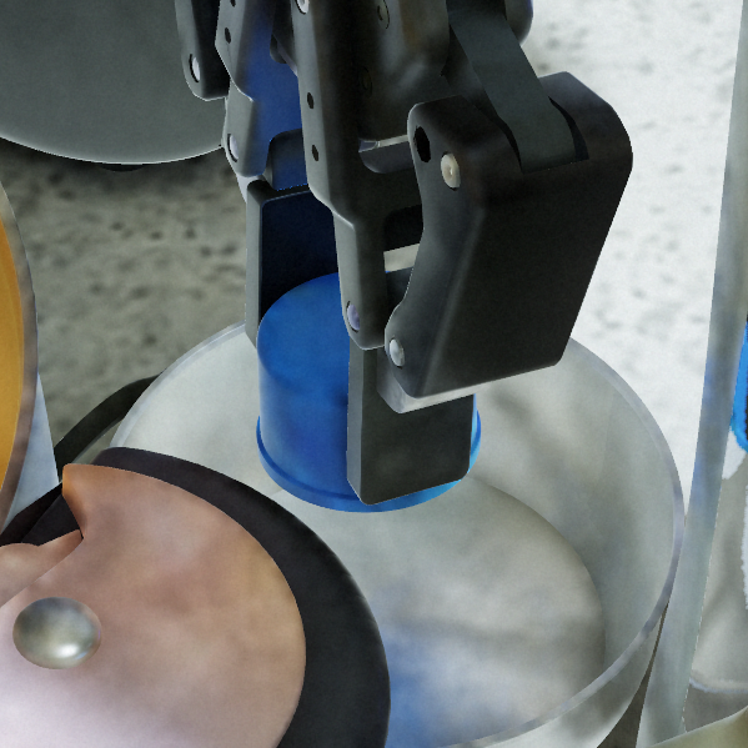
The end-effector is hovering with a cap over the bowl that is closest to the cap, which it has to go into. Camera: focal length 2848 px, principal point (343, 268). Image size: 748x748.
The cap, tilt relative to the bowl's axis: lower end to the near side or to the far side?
Near side
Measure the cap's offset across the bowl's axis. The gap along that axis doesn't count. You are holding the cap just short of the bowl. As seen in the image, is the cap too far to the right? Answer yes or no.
No
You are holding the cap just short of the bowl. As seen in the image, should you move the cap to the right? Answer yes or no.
Yes
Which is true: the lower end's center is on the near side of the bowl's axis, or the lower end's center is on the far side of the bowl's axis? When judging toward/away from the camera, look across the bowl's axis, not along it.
Far side
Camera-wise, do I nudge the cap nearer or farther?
nearer
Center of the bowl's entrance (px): (387, 506)
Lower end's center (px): (368, 439)
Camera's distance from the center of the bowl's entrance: 53.9 cm
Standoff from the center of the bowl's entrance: 7.8 mm
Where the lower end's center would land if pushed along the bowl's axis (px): (369, 465)
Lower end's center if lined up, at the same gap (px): (386, 480)
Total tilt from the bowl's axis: 10°
